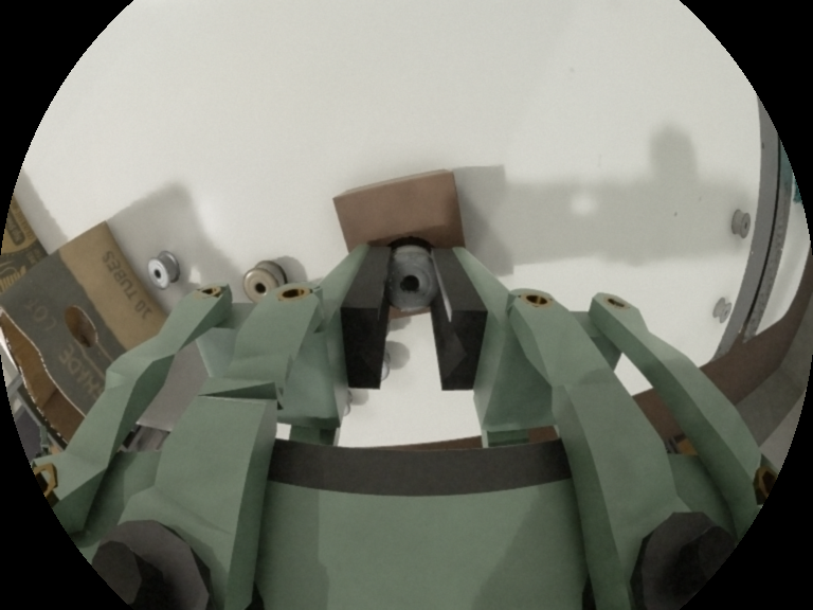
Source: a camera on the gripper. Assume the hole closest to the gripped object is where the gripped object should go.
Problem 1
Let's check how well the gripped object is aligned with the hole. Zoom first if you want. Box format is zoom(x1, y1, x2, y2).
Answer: zoom(360, 190, 490, 320)
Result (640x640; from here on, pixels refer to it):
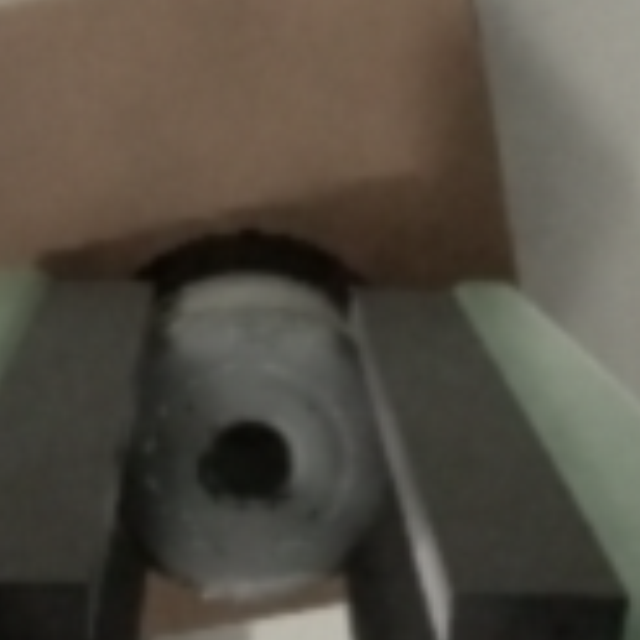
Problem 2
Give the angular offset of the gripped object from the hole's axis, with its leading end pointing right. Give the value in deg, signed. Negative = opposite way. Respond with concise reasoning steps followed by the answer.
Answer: Leading end at [248, 409]
10 mm back along its center line: [249, 454]
If it were straight, that would be at [249, 464]
The difference has a component of 0.5 px right
At about 14.19 px/mm, that's 0.5 / 14.19 = 0.0 mm
Its back end leans asin(0.0 / 10) = 0° that way
So: 0
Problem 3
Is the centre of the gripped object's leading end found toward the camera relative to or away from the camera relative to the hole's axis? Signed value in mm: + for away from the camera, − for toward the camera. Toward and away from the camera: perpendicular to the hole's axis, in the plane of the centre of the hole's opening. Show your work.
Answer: Leading end at [248, 409], hole at [246, 384]
Gap along the axis ≈ 1.4 mm
Pushed straight in, it lands at [248, 402]
Its miss has a component of 18.1 px away from the camera
Scale that way ≈ 11.87 px/mm
Offset = 18.1 / 11.87 = 1.5 mm
So: 1.5
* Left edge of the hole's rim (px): [88, 388]
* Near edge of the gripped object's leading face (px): [245, 270]
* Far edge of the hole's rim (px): [249, 525]
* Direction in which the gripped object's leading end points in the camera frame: [0.00, -0.42, 0.91]
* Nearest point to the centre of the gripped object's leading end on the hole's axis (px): [246, 391]
